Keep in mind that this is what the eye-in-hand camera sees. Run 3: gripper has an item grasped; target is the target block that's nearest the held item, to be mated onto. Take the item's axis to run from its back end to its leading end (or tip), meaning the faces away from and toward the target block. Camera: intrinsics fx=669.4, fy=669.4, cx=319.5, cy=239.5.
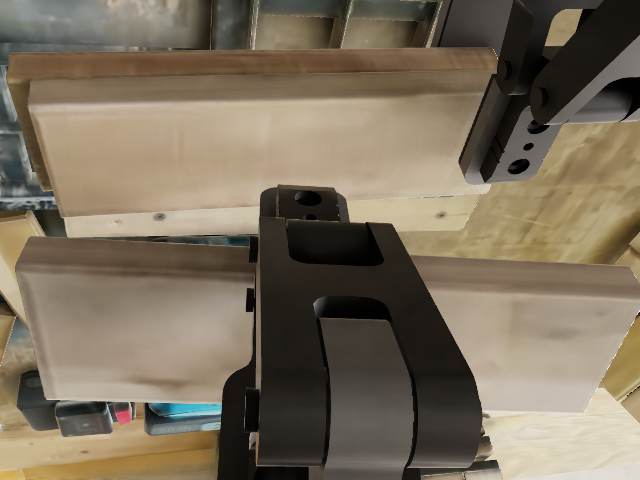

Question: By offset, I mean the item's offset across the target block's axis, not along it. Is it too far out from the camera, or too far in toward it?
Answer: Too far out from the camera, 3.7 mm.
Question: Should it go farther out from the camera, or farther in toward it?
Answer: Farther in toward the camera, 3.7 mm.
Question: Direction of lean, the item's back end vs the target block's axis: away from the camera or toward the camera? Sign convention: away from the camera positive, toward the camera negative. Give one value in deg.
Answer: -16
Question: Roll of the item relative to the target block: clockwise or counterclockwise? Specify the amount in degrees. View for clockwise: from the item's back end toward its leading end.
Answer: 1 degree clockwise
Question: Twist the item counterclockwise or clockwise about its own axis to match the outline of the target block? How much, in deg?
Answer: 1 degree counterclockwise
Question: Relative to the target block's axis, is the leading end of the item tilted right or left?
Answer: Right
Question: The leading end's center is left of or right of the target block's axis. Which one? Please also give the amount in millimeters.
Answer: 1.4 mm right
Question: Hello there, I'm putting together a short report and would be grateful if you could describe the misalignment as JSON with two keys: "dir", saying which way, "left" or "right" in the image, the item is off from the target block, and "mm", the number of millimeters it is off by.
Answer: {"dir": "right", "mm": 1.4}
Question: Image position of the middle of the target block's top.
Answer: (292, 157)
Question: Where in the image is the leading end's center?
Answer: (331, 317)
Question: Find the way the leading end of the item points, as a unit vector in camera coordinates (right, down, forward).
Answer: [-0.04, -0.62, 0.78]
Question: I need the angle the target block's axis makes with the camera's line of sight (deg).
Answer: 46
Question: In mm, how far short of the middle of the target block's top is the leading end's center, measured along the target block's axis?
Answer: 56.1 mm
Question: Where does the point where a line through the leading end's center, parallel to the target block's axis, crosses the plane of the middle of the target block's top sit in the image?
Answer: (299, 164)
